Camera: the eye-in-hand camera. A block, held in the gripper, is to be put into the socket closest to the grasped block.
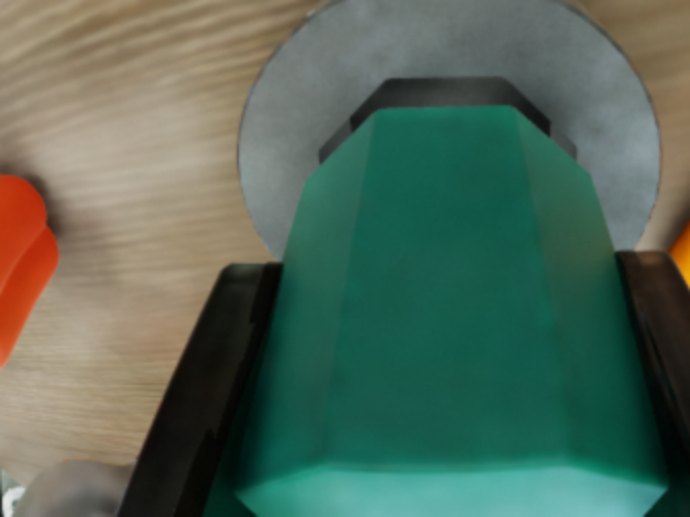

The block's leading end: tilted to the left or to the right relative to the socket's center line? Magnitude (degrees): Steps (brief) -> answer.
Leading end at (448, 220)
30 mm back along its center line: (451, 430)
If it were straight, that would be at (442, 409)
The difference has a component of 9.4 px to the right
At about 10.65 px/mm, that's 9.4 / 10.65 = 0.9 mm
Its rear end leans asin(0.9 / 30) = 2° that way, so its leading end points to the left
=> left, 2°
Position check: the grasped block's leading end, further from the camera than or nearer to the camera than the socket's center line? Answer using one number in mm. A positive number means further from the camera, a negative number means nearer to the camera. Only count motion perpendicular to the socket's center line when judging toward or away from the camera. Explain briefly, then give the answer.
Leading end at (448, 220), socket at (448, 195)
Gap along the axis ≈ 8.4 mm
Pushed straight in, it lands at (449, 186)
Its miss has a component of 9.2 px nearer to the camera
Scale that way ≈ 5.67 px/mm
Offset = 9.2 / 5.67 = 1.6 mm
=> -1.6
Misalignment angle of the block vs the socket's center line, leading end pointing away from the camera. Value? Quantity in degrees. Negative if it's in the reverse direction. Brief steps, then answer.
If it were straight, the block would be seen about 36° from end-on
It's seen about 44° from end-on
Its rear end leans 44 - 36 = 8° further from the camera, so its leading end points nearer to the camera
=> -8
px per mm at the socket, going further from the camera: 5.6
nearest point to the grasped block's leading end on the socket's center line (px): (447, 230)
